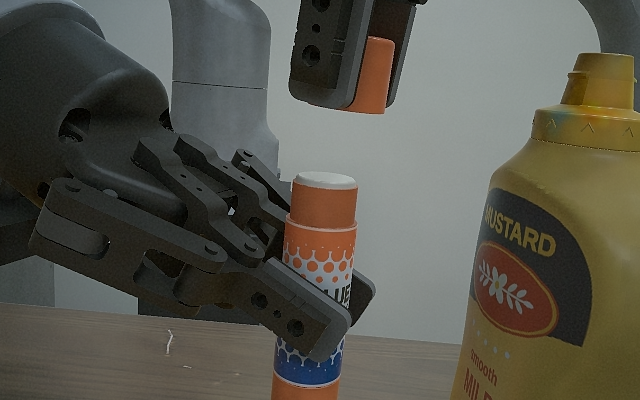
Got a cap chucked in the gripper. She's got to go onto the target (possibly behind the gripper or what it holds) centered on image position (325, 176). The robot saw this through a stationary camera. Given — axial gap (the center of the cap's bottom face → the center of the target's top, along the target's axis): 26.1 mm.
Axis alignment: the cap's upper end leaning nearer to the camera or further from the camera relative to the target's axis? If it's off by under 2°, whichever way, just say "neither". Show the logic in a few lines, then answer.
If it were straight, the cap would be seen about 87° from end-on
It's seen about 86° from end-on
Its upper end leans 87 - 86 = 1° nearer to the camera, so its leading end points further from the camera
So: neither

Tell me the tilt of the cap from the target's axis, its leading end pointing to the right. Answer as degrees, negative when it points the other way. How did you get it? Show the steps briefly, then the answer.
Leading end at [345, 108]
10 mm back along its center line: [349, 79]
If it were straight, that would be at [348, 79]
The difference has a component of 1.2 px to the right
At about 2.87 px/mm, that's 1.2 / 2.87 = 0.4 mm
Its upper end leans asin(0.4 / 10) = 2° that way, so its leading end points to the left
So: -2
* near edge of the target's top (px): [325, 181]
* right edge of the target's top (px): [356, 179]
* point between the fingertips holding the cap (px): [346, 83]
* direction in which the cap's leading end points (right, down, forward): [-0.13, 0.96, 0.24]
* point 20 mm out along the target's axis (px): [330, 122]
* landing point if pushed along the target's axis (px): [338, 180]
